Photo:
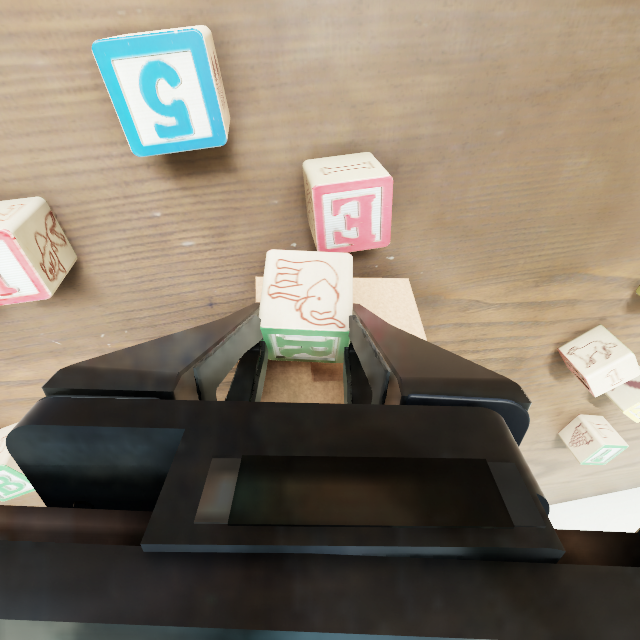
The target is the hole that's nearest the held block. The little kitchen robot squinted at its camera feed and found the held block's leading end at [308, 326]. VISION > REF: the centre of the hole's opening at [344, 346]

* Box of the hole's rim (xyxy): [305, 315, 387, 381]
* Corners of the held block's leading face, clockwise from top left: [274, 292], [345, 295], [344, 364], [267, 360]
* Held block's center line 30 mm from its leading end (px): [307, 287]
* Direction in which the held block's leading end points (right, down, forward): [-0.02, 0.43, 0.90]
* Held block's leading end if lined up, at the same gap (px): [350, 334]
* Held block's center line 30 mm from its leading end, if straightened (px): [319, 279]
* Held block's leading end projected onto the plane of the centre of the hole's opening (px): [305, 338]
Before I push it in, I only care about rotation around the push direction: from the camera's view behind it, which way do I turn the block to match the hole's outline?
Counterclockwise
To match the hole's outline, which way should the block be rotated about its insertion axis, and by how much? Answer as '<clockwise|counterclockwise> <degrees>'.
counterclockwise 8
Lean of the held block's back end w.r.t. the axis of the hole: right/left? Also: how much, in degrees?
Left, 5°
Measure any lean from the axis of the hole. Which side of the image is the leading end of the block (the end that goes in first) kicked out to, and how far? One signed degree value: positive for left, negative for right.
-5°
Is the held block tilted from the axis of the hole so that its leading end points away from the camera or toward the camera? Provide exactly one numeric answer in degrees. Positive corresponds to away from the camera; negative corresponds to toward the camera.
9
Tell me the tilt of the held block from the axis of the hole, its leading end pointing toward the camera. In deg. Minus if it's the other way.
-9
